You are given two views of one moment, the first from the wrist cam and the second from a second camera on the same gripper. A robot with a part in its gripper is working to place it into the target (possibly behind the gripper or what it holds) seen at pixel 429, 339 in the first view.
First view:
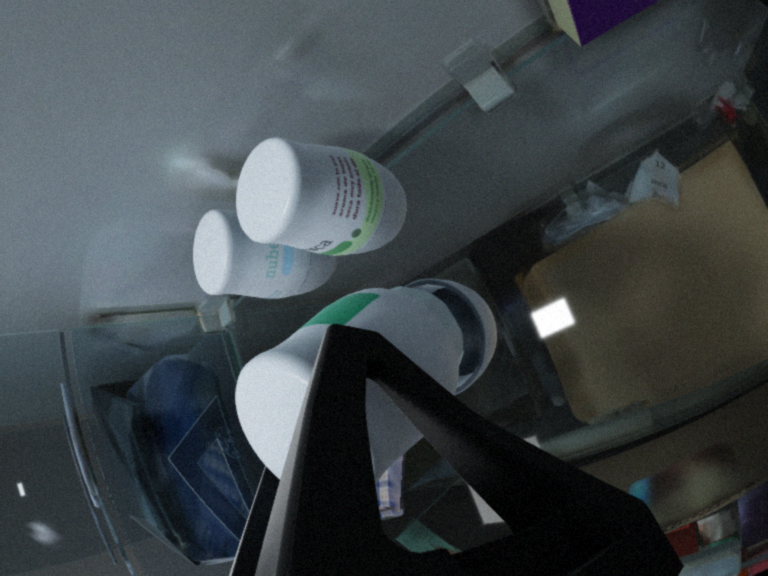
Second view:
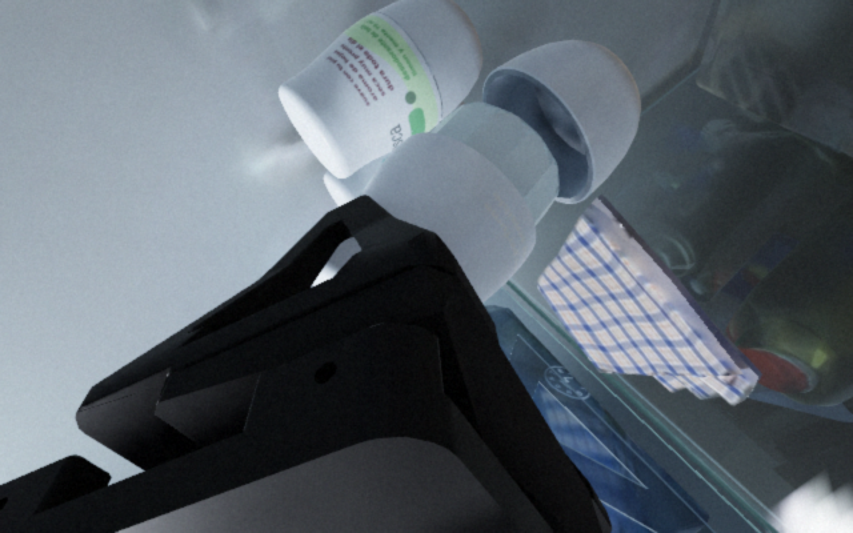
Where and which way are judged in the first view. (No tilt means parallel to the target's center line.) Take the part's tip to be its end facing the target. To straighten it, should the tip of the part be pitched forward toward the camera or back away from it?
The tip should be pitched forward toward the camera.
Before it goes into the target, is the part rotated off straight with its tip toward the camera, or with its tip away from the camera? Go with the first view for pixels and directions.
It's rotated with its tip away from the camera.
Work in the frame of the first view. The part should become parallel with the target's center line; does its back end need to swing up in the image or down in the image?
up
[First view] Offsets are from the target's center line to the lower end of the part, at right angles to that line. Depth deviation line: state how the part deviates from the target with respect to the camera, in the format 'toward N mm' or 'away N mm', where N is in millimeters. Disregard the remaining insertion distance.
away 1.4 mm
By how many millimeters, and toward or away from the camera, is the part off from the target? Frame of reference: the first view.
1.4 mm away from the camera.
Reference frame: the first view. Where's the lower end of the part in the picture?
(409, 340)
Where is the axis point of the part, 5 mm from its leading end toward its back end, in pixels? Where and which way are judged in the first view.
(404, 345)
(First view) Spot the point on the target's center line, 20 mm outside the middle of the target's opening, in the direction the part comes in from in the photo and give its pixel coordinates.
(404, 348)
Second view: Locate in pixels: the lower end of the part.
(500, 159)
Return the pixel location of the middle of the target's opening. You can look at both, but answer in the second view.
(533, 140)
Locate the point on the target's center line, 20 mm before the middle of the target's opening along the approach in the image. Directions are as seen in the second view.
(489, 173)
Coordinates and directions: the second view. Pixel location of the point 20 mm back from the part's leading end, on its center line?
(466, 198)
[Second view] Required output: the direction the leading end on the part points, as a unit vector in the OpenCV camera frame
[0.62, -0.71, 0.34]
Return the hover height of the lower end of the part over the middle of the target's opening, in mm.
13.0 mm
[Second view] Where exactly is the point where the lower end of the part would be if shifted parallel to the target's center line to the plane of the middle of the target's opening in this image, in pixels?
(528, 138)
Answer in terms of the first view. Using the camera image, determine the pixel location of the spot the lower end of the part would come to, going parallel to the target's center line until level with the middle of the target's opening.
(425, 335)
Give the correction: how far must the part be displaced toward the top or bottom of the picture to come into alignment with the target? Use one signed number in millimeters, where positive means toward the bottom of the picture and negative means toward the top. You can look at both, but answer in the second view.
+1.4 mm
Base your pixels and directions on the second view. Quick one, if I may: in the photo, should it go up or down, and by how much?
Down, 1.4 mm
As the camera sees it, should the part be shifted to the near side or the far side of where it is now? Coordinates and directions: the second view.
the near side
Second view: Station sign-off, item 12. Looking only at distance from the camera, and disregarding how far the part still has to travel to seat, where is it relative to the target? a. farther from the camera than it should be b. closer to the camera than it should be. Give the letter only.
a
